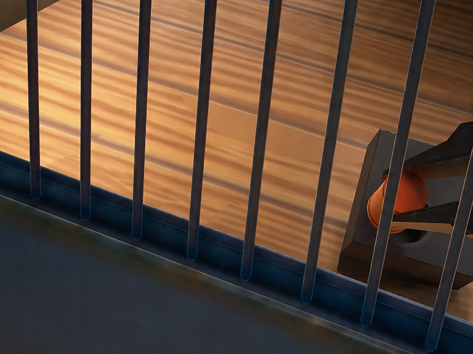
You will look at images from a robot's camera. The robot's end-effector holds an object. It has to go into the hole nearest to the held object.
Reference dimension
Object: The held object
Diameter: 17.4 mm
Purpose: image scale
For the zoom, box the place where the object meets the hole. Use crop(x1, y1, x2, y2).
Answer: crop(330, 140, 470, 280)
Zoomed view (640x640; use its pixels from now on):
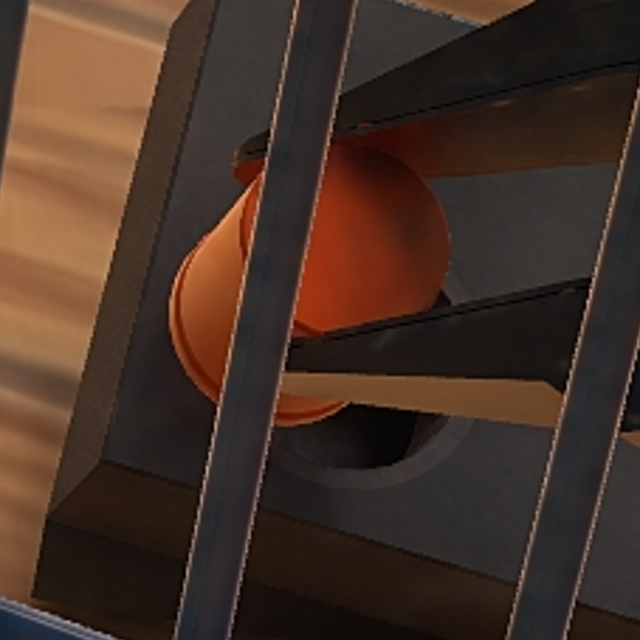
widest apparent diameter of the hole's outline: 243 px
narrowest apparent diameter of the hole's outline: 223 px
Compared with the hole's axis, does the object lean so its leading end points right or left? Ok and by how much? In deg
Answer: 1° right
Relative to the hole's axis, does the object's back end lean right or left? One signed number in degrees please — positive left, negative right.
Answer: 1
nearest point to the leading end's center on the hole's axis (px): (367, 335)
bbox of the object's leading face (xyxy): [168, 220, 381, 426]
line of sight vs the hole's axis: 21°
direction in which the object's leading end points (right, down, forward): [-0.08, 0.30, 0.95]
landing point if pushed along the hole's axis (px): (258, 339)
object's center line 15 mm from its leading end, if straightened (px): (324, 272)
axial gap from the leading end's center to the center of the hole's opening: 0.53 cm
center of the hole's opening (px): (349, 352)
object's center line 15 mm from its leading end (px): (319, 270)
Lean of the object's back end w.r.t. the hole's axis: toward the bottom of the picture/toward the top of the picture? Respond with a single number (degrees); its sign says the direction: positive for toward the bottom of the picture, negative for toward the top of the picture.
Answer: -1
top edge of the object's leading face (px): (270, 218)
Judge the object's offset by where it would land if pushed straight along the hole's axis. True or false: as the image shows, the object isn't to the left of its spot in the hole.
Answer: False
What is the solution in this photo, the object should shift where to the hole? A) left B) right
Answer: B
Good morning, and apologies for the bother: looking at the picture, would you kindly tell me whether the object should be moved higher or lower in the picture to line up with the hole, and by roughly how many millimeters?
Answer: Lower, by 0.9 mm
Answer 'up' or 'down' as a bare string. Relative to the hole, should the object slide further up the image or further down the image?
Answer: down
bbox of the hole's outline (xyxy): [231, 236, 466, 469]
